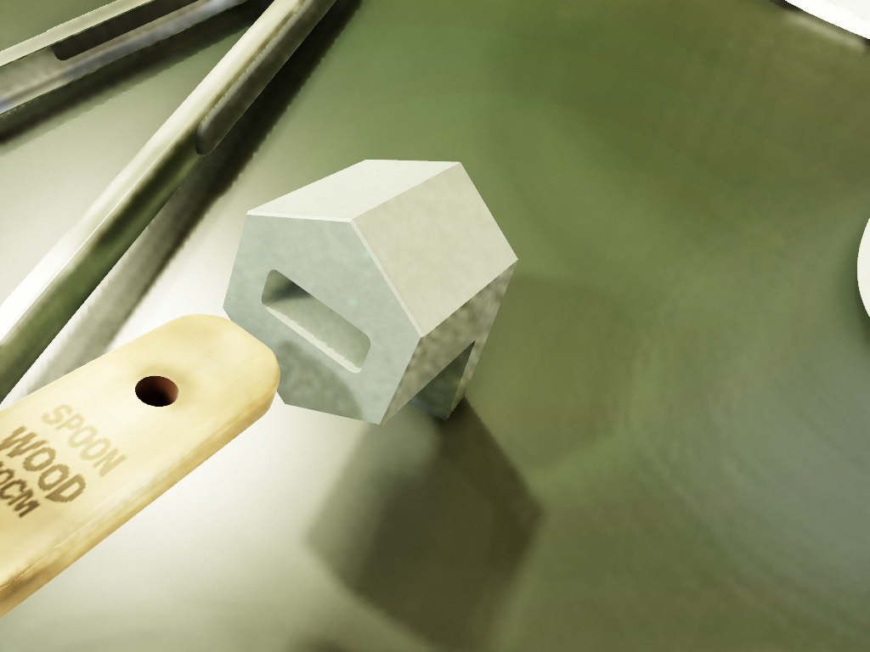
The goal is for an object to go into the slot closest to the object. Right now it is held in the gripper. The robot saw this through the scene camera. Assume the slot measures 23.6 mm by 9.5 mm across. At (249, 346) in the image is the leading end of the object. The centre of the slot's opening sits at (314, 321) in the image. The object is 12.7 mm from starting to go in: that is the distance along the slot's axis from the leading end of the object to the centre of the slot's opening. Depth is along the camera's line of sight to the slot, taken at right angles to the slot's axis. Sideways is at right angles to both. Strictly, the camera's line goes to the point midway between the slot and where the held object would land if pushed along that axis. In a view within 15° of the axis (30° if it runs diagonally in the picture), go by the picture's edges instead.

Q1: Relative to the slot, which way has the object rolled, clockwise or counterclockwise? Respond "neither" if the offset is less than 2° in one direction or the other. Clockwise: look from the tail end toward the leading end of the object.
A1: neither
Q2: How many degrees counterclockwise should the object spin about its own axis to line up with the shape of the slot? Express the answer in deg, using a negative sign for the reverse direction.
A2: -0.4
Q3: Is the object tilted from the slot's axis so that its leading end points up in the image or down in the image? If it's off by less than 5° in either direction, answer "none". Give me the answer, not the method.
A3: none
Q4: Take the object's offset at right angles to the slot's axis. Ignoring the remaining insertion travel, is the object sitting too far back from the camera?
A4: Yes.
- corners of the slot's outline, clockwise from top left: (270, 265), (373, 339), (357, 377), (259, 304)
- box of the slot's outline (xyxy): [259, 265, 373, 377]
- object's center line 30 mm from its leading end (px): (109, 437)
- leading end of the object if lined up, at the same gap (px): (268, 351)
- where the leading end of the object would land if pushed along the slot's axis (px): (296, 317)
